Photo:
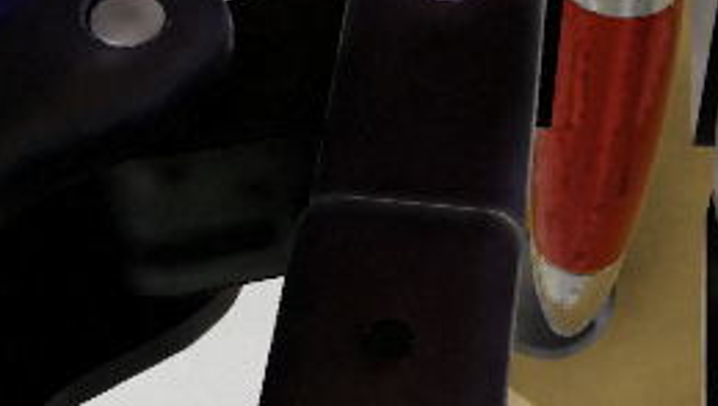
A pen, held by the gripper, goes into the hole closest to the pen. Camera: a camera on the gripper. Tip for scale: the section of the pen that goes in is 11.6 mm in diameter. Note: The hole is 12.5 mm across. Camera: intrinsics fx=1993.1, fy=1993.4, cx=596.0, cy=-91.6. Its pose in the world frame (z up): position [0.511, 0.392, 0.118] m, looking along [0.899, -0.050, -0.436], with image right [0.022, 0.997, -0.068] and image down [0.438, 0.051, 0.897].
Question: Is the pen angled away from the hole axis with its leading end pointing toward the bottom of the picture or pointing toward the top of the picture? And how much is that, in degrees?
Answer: down, 22°
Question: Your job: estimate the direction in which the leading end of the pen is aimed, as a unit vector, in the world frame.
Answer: [0.92, -0.10, 0.37]
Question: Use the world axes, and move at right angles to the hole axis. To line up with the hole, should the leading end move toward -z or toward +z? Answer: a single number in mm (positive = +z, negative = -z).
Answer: -3.5
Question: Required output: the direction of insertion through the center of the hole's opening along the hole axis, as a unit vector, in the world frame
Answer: [1.00, -0.06, 0.00]
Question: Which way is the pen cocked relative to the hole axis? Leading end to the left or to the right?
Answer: left
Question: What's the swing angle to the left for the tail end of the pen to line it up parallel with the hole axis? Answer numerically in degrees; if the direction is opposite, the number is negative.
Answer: 4
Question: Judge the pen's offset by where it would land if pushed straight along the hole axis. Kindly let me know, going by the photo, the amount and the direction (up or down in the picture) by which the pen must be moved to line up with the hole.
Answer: Up, 3.7 mm
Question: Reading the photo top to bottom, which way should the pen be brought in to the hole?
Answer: Toward the top
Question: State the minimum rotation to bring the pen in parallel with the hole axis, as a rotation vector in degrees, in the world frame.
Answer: [1, 22, 2]
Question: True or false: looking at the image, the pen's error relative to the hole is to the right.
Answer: True
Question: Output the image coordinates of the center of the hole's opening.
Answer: (549, 292)
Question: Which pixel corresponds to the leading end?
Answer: (566, 323)
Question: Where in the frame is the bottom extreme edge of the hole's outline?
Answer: (548, 350)
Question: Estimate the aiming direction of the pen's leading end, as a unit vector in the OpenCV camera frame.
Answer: [-0.10, 0.73, 0.67]
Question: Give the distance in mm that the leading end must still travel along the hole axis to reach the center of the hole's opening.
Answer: Hard to tell from nearly end-on: probably 0 to 21 mm. A look from the side would settle it.
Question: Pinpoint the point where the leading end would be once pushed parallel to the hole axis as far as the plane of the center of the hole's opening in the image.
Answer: (566, 326)
